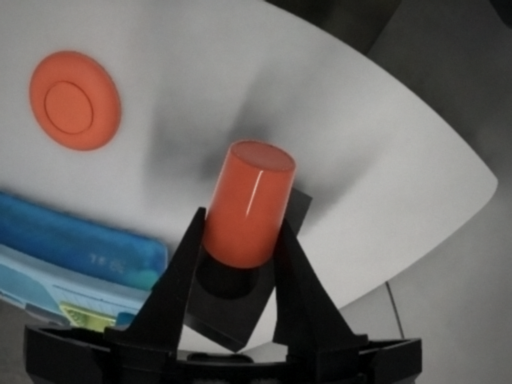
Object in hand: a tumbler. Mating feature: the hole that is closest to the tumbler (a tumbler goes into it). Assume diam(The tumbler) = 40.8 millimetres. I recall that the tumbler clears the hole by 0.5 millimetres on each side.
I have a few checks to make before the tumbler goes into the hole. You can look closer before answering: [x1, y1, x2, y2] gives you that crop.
[130, 100, 370, 340]
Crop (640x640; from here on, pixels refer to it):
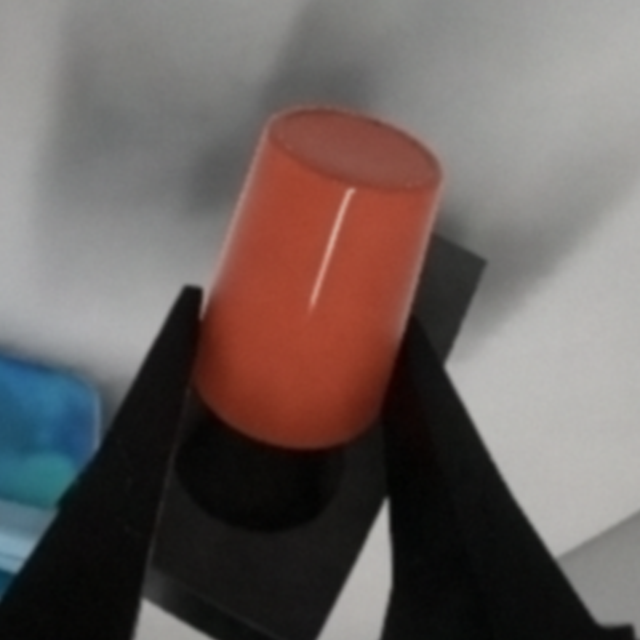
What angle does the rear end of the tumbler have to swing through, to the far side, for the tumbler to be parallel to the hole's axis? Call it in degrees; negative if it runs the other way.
-11
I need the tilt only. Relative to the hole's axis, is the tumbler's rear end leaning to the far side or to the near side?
far side
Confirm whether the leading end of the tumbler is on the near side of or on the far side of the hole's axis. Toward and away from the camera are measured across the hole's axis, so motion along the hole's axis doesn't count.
far side
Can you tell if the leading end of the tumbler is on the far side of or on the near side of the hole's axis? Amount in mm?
4.8 mm to the far side
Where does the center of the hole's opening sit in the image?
(259, 449)
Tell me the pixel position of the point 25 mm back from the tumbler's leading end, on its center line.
(316, 278)
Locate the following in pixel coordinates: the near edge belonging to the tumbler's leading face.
(260, 441)
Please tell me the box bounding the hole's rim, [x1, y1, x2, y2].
[170, 376, 344, 532]
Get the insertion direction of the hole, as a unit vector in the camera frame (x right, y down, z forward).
[-0.26, 0.68, 0.68]
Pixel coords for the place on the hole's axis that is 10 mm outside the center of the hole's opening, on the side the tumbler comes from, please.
(267, 430)
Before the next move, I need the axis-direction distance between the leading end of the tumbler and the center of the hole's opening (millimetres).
27.1
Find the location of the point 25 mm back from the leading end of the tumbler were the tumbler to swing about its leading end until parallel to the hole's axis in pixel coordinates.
(317, 298)
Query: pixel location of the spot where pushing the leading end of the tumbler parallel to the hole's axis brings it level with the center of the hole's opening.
(264, 433)
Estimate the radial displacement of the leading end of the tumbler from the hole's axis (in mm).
4.8
